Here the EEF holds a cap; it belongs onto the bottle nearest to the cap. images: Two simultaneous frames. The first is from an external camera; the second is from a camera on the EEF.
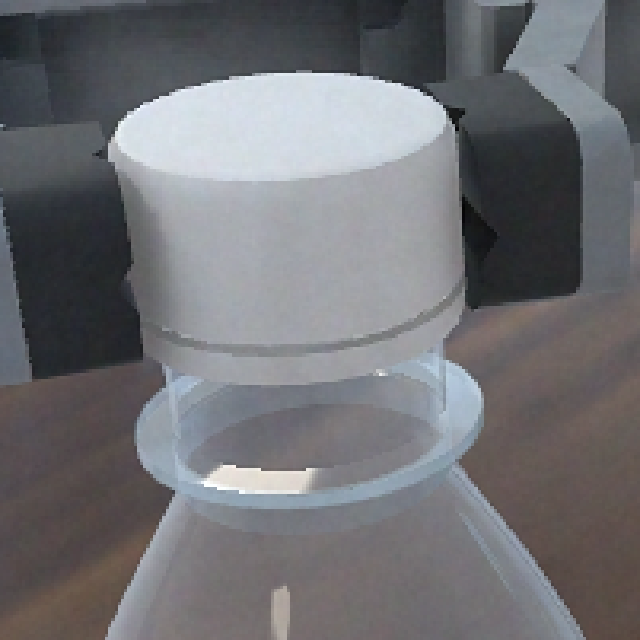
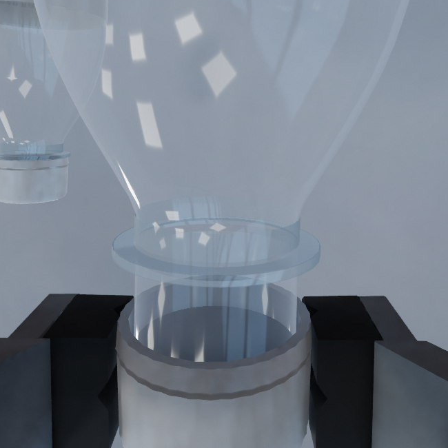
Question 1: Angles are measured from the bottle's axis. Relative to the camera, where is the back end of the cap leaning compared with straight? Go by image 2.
Away from the camera
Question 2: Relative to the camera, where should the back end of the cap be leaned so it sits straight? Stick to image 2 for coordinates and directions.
Toward the camera
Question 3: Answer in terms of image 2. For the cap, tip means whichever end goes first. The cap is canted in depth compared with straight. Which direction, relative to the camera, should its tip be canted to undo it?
Away from the camera
